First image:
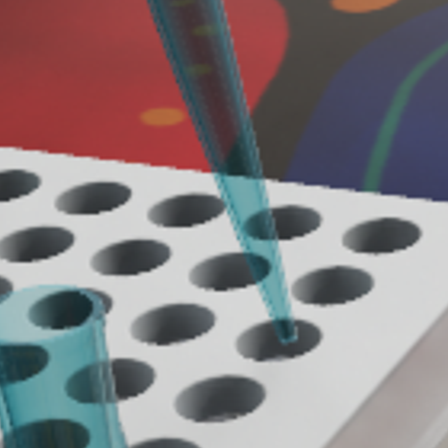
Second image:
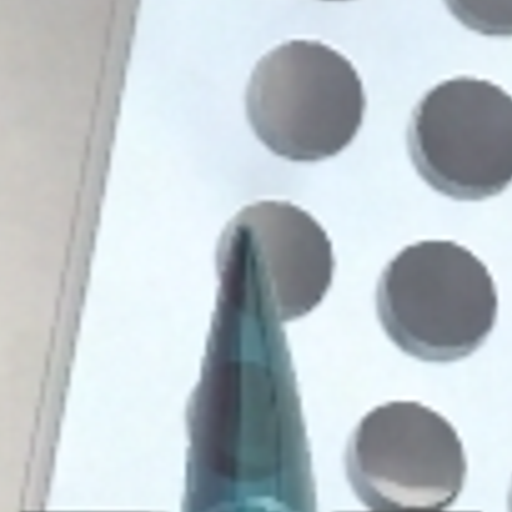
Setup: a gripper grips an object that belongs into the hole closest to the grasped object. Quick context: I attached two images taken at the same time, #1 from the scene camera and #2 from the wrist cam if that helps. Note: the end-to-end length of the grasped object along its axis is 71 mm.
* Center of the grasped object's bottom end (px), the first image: (289, 340)
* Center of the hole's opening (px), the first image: (277, 339)
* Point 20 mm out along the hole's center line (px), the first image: (247, 127)
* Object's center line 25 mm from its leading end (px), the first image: (202, 59)
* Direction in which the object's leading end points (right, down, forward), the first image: [0.22, 0.90, 0.37]
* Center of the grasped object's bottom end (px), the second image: (245, 234)
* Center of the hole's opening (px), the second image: (274, 260)
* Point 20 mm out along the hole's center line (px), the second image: (203, 321)
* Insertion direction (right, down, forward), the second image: [0.27, -0.02, 0.96]
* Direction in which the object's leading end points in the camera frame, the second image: [0.06, -0.16, 0.99]
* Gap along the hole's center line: 0.9 mm
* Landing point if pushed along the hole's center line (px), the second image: (248, 232)
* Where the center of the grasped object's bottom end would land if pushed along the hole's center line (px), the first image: (290, 349)

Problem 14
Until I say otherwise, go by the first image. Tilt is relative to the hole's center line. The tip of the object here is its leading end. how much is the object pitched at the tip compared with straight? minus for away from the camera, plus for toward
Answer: +12°

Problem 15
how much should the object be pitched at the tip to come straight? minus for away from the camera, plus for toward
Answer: -12°

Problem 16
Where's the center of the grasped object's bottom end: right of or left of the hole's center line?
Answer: Right

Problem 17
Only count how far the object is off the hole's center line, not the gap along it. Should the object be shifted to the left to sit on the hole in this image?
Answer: Yes

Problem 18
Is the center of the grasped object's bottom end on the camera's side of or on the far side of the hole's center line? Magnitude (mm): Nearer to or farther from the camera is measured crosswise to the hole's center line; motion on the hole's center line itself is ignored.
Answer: Camera's side, 2.2 mm

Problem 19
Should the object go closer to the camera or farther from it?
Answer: Farther
